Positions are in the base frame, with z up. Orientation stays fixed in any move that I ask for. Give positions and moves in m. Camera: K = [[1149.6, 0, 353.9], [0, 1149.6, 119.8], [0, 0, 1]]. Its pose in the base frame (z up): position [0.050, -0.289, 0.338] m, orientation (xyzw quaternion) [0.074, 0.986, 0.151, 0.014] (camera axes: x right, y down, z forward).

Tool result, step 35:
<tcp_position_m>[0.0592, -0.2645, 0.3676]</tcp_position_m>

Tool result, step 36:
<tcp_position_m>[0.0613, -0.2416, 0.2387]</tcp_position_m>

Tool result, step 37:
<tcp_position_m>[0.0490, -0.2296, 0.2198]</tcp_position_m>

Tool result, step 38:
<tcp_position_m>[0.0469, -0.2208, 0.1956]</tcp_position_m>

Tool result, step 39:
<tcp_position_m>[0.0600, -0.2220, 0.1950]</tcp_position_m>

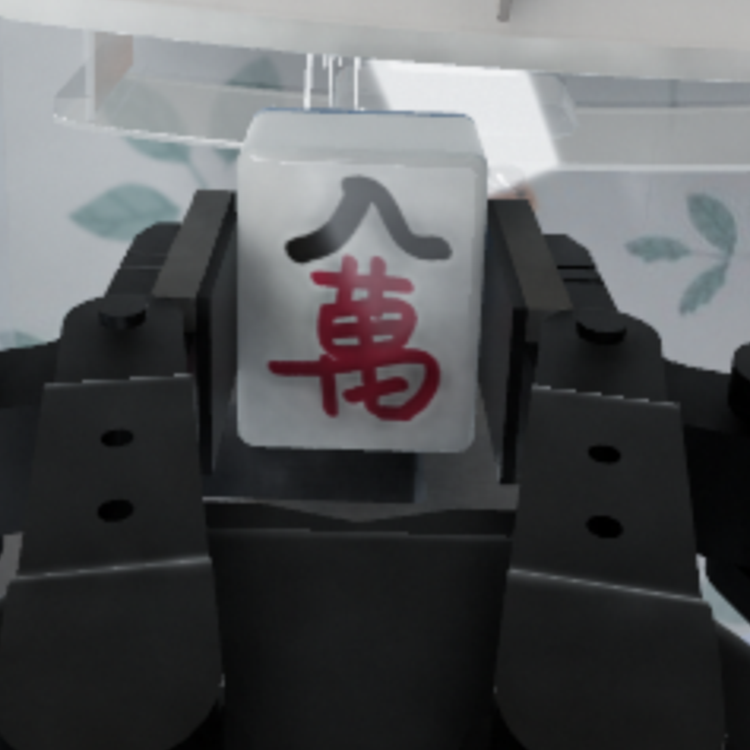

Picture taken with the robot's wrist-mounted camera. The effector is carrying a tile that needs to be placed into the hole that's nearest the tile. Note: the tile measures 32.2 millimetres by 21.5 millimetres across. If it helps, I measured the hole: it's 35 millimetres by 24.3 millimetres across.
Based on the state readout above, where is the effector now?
[0.0600, -0.2220, 0.1950]
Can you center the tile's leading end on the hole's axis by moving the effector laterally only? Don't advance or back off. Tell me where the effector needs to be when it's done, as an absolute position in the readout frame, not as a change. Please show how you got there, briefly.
Now at [0.0600, -0.2220, 0.1950]
Move by [0.0072, -0.0013, -0.0019]
x: 0.0600 + 0.0072 = 0.0672
y: -0.2220 - 0.0013 = -0.2233
z: 0.1950 - 0.0019 = 0.1931
Answer: [0.0672, -0.2233, 0.1931]
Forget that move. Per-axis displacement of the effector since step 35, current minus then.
[0.0008, 0.0425, -0.1726]
